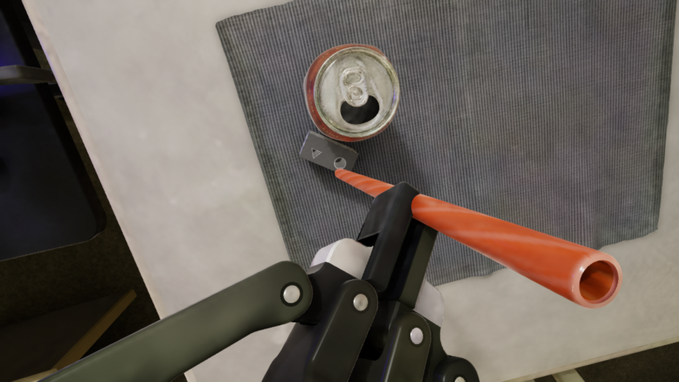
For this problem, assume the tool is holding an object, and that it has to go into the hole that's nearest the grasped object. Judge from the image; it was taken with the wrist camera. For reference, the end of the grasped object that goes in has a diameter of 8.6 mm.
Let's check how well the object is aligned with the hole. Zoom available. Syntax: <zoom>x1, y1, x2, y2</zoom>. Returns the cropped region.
<zoom>280, 130, 380, 230</zoom>
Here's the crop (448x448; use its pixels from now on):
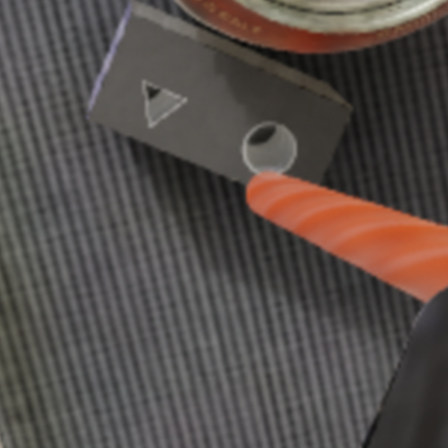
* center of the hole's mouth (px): (269, 149)
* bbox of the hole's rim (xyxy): [245, 125, 294, 173]
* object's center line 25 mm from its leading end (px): (292, 203)
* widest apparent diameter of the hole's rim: 49 px
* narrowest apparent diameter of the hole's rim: 48 px
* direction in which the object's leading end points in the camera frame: [-0.16, -0.12, 0.98]
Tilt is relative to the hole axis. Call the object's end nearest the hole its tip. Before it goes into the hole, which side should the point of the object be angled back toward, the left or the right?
It should be angled back toward the right.
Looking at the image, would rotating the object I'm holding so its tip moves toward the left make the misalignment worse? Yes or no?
Yes
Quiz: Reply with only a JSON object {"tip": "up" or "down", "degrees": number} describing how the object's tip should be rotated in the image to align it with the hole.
{"tip": "up", "degrees": 8}
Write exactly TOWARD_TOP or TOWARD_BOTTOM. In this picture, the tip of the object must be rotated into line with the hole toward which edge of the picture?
TOWARD_TOP
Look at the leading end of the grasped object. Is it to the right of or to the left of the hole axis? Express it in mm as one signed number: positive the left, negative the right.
2.7
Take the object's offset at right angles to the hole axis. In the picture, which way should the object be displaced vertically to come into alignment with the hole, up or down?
Up
